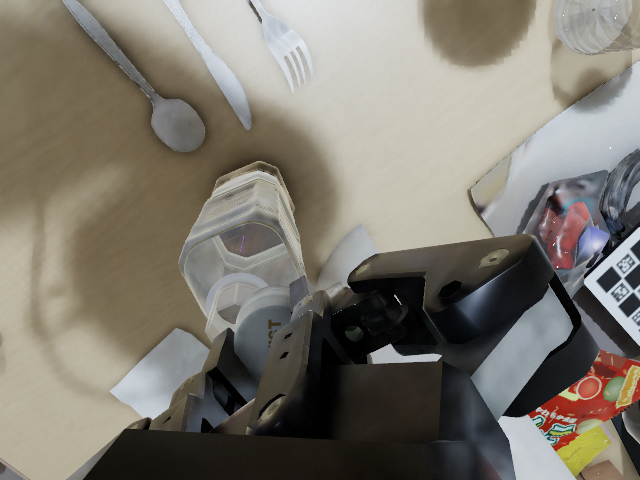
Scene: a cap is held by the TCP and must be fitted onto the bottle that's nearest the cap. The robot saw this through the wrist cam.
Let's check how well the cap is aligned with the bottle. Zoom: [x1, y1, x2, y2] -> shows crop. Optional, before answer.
[130, 170, 390, 430]
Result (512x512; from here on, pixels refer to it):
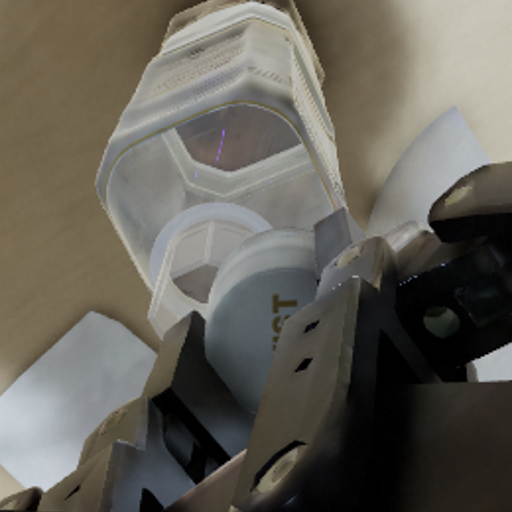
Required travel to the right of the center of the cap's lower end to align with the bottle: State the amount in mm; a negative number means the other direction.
-15.1
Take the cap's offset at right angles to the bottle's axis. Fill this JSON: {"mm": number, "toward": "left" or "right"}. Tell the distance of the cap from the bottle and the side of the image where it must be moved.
{"mm": 15.1, "toward": "left"}
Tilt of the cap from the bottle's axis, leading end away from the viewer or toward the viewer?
away
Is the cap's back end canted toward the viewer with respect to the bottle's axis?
yes
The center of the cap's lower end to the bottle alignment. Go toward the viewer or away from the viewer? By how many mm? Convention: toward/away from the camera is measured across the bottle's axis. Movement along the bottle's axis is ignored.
away, 6.9 mm
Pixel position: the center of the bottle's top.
[211, 313]
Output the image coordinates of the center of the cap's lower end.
[285, 302]
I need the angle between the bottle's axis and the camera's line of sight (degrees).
31°
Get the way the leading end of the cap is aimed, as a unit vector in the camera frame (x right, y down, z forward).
[-0.10, -0.16, 0.98]
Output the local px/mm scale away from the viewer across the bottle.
4.1
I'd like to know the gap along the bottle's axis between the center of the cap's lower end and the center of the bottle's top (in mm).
5.9 mm
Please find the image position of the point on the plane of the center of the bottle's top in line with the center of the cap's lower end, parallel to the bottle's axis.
[284, 288]
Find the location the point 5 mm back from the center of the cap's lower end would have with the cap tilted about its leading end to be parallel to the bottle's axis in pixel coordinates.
[285, 315]
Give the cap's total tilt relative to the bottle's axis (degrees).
11°
